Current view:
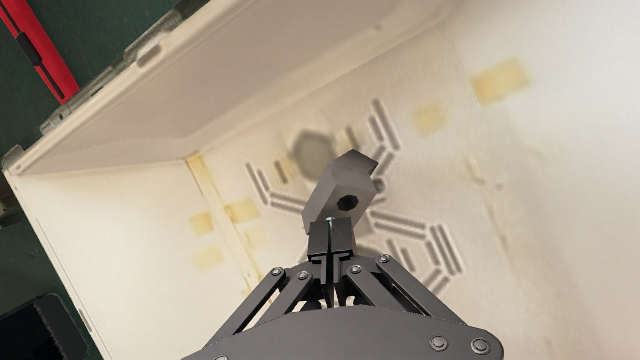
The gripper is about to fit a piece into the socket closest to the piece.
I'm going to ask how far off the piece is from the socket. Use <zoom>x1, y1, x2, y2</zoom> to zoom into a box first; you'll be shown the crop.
<zoom>280, 150, 380, 250</zoom>
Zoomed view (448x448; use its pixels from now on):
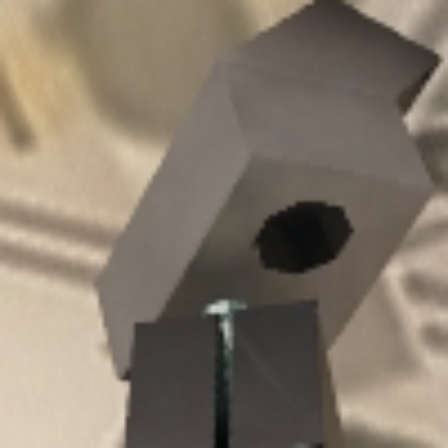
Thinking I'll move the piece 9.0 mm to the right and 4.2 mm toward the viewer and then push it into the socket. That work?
No. Tilt the piece's back end 7° to the right and 4° toward the viewer, pivoting on its leading end. Then make that move, and push it straight in.
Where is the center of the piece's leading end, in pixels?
[225, 312]
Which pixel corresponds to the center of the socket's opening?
[302, 238]
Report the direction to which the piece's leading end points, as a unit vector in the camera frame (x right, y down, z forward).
[-0.10, -0.74, 0.67]
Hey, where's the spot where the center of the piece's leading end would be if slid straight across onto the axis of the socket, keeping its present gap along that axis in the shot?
[308, 254]
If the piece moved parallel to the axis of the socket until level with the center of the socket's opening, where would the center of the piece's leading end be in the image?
[220, 296]
